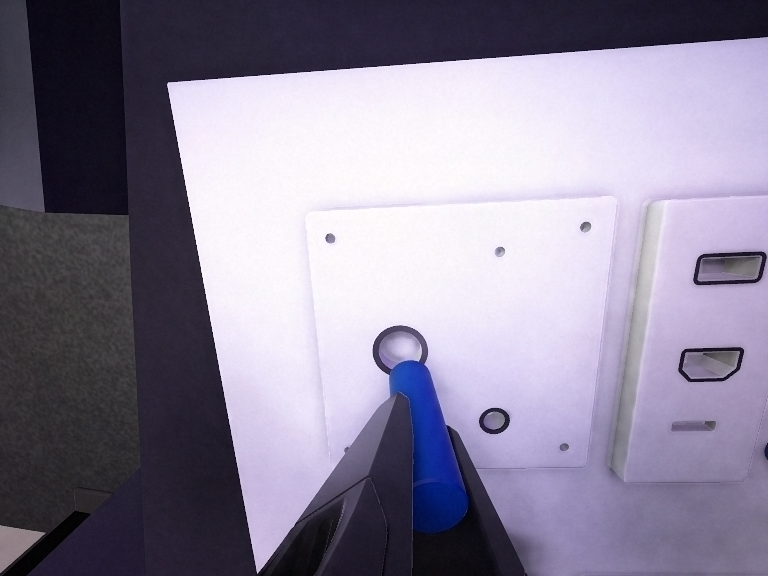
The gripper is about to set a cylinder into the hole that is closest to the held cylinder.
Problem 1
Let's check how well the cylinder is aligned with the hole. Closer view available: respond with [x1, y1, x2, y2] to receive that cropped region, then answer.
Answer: [310, 270, 600, 560]
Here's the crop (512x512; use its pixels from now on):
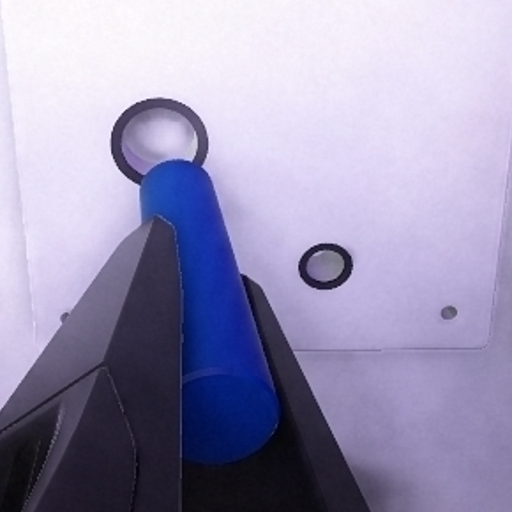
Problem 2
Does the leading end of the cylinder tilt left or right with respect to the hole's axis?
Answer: left
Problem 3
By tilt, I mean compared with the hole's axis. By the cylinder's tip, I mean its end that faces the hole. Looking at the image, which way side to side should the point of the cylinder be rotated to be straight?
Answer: Right
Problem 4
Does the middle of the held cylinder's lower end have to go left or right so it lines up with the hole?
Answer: left
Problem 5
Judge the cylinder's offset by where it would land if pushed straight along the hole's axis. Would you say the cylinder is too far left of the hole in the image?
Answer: No
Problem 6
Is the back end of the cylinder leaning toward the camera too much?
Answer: No
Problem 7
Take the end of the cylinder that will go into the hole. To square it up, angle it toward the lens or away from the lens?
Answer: Away from the lens
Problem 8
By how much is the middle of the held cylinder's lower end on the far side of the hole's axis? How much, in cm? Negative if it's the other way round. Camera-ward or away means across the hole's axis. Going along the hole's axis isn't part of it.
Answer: +0.87
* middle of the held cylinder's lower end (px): (176, 190)
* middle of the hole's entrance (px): (159, 144)
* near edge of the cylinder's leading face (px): (174, 158)
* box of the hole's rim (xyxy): [121, 108, 197, 179]
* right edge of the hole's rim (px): (197, 142)
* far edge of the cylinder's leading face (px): (178, 222)
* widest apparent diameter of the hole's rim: 77 px
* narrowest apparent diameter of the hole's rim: 71 px
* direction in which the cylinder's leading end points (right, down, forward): [-0.02, -0.29, 0.96]
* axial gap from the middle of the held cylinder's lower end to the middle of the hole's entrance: 0.52 cm
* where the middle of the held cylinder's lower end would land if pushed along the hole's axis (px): (175, 179)
